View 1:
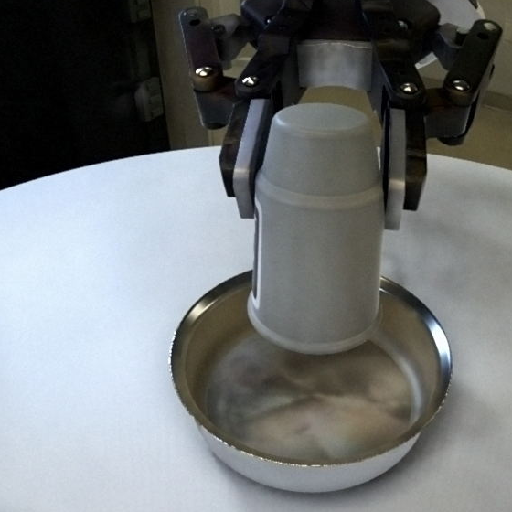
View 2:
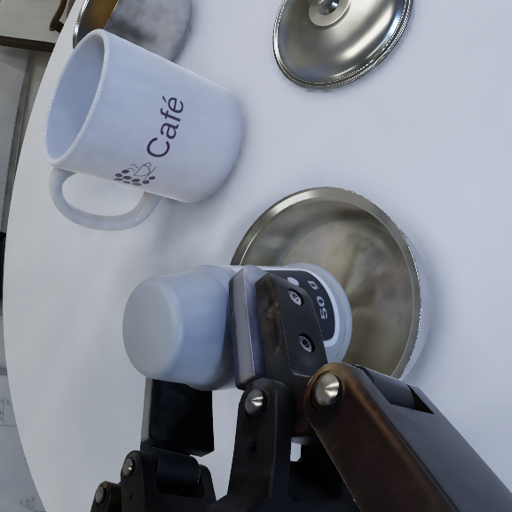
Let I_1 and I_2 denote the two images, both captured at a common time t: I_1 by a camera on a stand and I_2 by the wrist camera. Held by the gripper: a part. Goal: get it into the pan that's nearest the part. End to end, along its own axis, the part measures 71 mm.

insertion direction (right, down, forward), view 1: [0.06, 0.72, 0.69]
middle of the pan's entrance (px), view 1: [311, 344]
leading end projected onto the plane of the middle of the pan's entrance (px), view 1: [313, 329]
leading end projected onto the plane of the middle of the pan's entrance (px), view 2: [314, 323]
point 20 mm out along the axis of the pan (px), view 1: [313, 300]

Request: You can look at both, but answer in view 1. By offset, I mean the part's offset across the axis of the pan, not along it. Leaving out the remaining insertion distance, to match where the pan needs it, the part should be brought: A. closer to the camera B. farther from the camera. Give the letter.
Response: A

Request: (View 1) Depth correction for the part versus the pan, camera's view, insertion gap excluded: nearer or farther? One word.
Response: nearer
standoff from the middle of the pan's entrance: 8.4 mm
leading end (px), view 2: [301, 323]

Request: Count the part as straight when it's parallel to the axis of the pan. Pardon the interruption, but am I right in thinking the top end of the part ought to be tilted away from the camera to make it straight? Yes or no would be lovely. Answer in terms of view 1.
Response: No
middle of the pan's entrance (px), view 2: [305, 307]
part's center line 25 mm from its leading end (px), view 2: [257, 326]
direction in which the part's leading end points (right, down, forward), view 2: [0.77, 0.22, 0.60]
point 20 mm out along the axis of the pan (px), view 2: [273, 305]
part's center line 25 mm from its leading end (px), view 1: [318, 250]
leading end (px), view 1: [314, 311]

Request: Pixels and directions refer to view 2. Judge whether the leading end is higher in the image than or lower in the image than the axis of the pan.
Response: lower

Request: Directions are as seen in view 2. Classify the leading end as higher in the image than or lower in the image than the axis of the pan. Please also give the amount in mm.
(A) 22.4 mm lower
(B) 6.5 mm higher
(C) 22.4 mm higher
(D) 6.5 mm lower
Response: D
